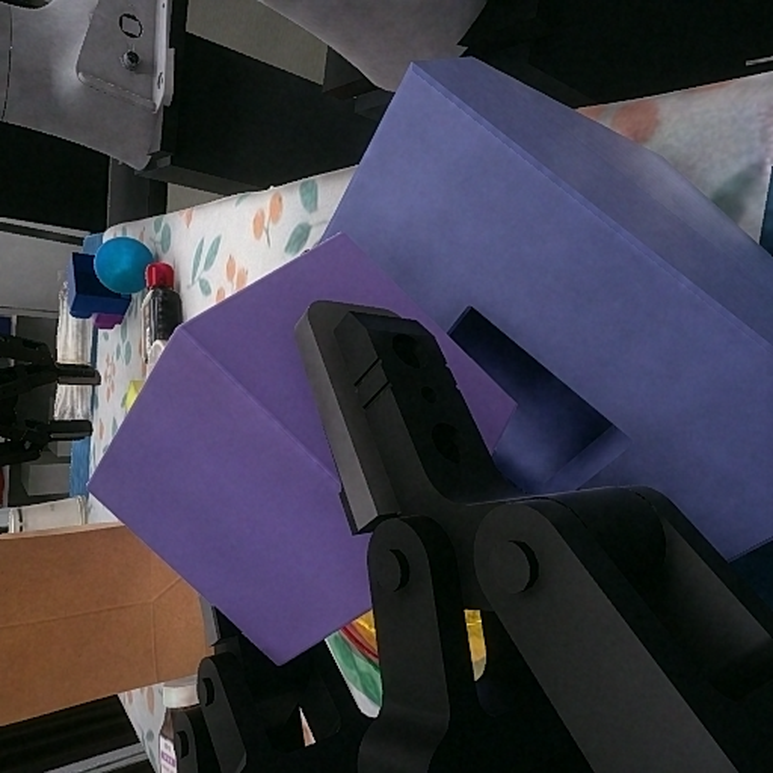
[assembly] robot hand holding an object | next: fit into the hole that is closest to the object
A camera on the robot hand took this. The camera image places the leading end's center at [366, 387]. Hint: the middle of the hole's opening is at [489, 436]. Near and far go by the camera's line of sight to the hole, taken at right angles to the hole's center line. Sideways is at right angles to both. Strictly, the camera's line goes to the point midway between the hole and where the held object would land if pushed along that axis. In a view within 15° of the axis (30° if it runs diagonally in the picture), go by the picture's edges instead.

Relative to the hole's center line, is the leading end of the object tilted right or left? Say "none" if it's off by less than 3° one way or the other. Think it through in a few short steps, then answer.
Leading end at [366, 387]
30 mm back along its center line: [296, 460]
If it were straight, that would be at [293, 458]
The difference has a component of 3.0 px right
At about 5.13 px/mm, that's 3.0 / 5.13 = 0.6 mm
Its back end leans asin(0.6 / 30) = 1° that way, so its leading end points left
Final answer: none

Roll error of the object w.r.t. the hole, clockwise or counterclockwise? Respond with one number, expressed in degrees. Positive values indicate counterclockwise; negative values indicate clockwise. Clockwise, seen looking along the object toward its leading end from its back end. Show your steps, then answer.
Across its leading end, its midline runs from [285, 310] to [446, 465]
Matched to the hole, that would run from [281, 318] to [453, 458]
So it's rolled about 6° clockwise
Final answer: -6

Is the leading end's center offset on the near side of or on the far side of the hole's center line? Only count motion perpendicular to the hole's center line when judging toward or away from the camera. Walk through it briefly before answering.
Leading end at [366, 387], hole at [489, 436]
Gap along the axis ≈ 25.9 mm
Pushed straight in, it lands at [412, 343]
Its miss has a component of 25.9 px to the near side
Scale that way ≈ 3.04 px/mm
Offset = 25.9 / 3.04 = 8.5 mm
Final answer: Near side
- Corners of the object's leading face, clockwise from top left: [342, 229], [524, 405], [384, 511], [240, 373]
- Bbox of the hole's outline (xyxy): [370, 304, 639, 544]
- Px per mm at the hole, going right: 3.8
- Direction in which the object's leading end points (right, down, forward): [0.43, -0.47, 0.78]
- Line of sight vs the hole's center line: 37°
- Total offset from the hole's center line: 32.6 mm
